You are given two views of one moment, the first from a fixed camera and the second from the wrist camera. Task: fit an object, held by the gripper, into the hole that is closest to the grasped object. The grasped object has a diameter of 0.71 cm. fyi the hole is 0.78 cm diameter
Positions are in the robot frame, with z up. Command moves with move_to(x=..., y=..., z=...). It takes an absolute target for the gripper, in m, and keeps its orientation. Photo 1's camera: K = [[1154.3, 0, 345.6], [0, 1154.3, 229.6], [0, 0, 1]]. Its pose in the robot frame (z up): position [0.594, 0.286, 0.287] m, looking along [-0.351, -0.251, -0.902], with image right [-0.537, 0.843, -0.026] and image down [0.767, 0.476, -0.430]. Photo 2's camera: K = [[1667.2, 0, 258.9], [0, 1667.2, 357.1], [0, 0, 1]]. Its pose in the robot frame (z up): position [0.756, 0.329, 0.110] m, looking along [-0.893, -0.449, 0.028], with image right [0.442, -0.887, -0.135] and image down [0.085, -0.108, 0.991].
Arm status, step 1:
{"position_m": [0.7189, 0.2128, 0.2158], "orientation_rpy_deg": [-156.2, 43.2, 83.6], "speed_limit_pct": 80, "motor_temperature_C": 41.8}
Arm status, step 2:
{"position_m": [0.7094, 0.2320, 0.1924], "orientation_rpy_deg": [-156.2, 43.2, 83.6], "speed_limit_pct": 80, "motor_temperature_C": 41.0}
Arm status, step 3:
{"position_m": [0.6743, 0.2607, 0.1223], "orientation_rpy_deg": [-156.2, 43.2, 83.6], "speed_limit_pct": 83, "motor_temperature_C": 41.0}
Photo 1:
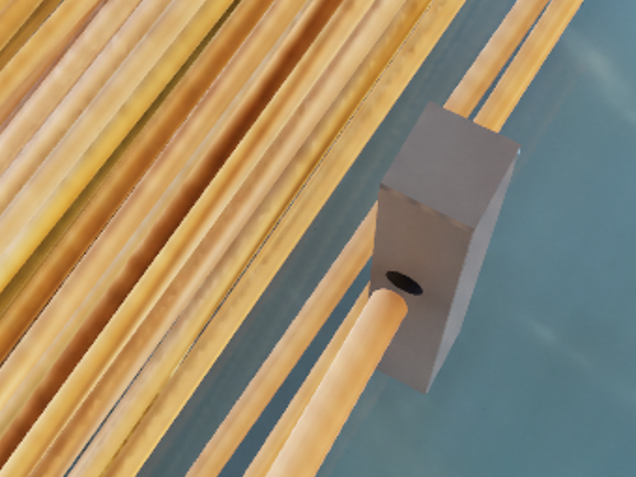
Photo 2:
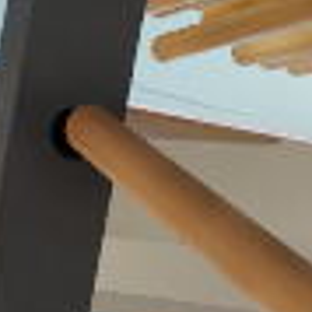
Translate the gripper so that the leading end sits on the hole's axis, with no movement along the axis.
move_to(x=0.6743, y=0.2614, z=0.1229)
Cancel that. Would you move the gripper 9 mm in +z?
move_to(x=0.6743, y=0.2607, z=0.1313)
